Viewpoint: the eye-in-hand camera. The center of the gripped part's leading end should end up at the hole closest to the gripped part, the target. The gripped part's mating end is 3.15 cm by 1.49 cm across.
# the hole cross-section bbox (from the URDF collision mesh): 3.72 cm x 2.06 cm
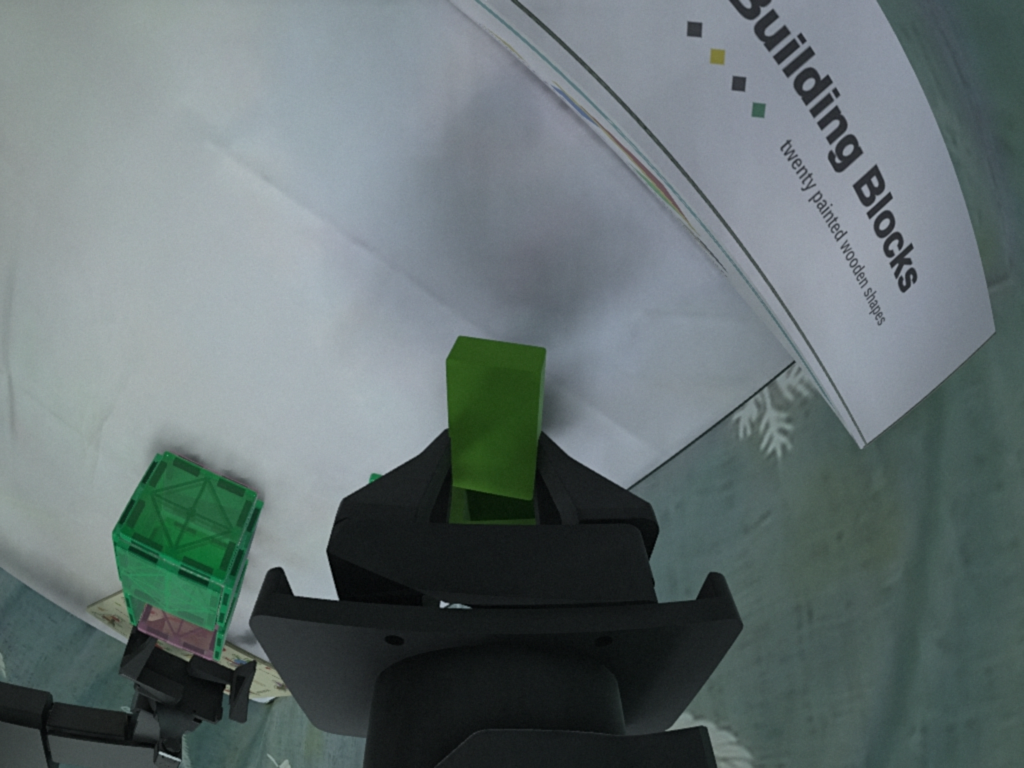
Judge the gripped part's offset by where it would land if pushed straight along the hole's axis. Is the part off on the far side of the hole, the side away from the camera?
No
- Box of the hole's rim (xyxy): [462, 481, 552, 521]
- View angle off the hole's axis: 40 degrees
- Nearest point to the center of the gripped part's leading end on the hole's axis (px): [504, 461]
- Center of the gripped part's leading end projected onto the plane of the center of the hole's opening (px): [498, 518]
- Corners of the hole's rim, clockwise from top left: [464, 484], [548, 481], [552, 517], [462, 521]
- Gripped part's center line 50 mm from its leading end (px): [502, 374]
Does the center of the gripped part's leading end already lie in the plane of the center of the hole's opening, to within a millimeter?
No
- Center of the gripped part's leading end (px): [495, 479]
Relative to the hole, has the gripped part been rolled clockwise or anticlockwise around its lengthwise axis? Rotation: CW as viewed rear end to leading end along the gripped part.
Clockwise
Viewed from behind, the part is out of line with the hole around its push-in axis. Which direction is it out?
Clockwise
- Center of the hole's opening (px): [507, 501]
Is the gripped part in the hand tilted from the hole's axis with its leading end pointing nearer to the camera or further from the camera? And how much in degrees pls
Further, 1 degree
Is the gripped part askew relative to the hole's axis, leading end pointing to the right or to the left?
Left
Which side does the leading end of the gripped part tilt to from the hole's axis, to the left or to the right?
Left
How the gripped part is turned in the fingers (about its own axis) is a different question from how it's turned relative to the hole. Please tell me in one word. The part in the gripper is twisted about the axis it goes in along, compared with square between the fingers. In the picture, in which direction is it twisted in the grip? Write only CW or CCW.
CW
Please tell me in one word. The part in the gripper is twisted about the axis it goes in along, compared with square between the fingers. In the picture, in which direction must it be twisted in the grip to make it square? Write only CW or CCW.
CCW
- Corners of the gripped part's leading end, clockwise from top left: [460, 459], [537, 472], [532, 501], [450, 486]
